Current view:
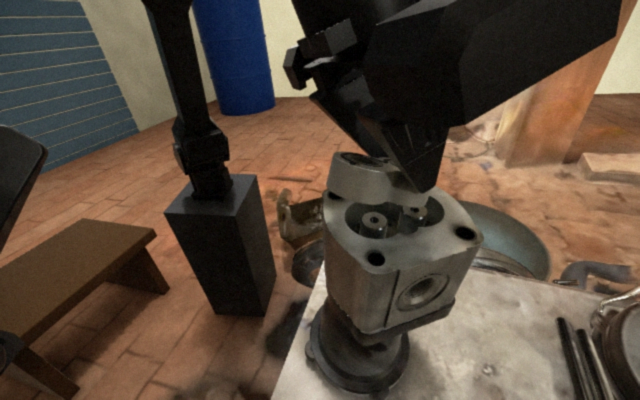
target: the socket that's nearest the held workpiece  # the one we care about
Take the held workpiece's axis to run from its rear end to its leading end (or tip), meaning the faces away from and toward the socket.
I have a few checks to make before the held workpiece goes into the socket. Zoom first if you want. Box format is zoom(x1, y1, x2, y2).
zoom(180, 50, 460, 330)
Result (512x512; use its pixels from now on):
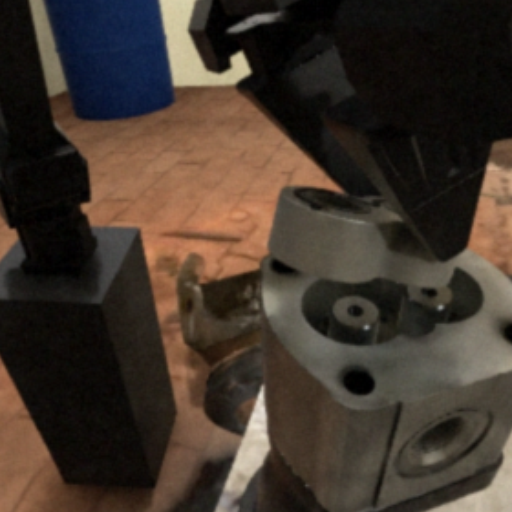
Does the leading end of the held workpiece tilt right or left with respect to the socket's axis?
left
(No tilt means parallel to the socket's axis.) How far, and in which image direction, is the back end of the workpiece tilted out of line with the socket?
8° to the right
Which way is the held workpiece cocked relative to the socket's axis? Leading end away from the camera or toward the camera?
toward
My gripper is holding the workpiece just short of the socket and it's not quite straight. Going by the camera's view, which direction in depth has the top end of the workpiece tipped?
Away from the camera
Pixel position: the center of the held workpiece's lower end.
(359, 262)
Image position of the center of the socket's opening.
(392, 296)
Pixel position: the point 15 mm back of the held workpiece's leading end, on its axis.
(371, 225)
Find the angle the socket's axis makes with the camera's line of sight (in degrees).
50
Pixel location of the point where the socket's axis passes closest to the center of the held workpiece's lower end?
(398, 264)
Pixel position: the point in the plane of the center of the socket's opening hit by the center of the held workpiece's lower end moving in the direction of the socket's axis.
(355, 294)
